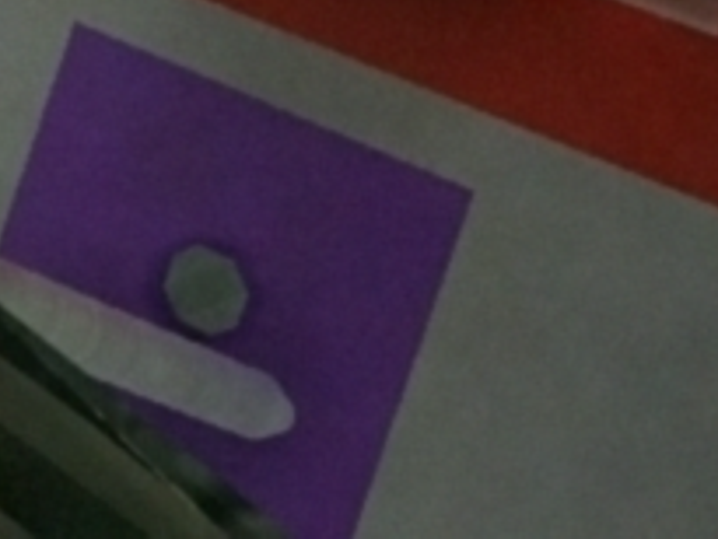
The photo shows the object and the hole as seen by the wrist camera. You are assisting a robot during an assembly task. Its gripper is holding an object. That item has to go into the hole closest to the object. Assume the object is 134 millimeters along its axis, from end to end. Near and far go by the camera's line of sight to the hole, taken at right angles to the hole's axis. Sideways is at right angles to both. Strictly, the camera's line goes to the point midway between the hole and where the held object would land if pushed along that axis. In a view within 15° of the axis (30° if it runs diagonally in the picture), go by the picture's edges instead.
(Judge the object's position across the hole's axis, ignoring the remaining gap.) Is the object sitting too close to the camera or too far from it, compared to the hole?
Too close

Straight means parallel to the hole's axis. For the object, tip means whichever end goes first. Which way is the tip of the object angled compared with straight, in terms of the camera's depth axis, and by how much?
Toward the camera, 3°

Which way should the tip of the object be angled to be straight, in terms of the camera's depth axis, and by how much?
Away from the camera, 3°

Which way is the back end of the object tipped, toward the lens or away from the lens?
Away from the lens

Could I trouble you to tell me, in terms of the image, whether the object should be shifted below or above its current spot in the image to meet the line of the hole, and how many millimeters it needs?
Above, 10.6 mm

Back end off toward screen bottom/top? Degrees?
Toward screen top, 21°

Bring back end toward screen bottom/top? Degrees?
Toward screen bottom, 21°
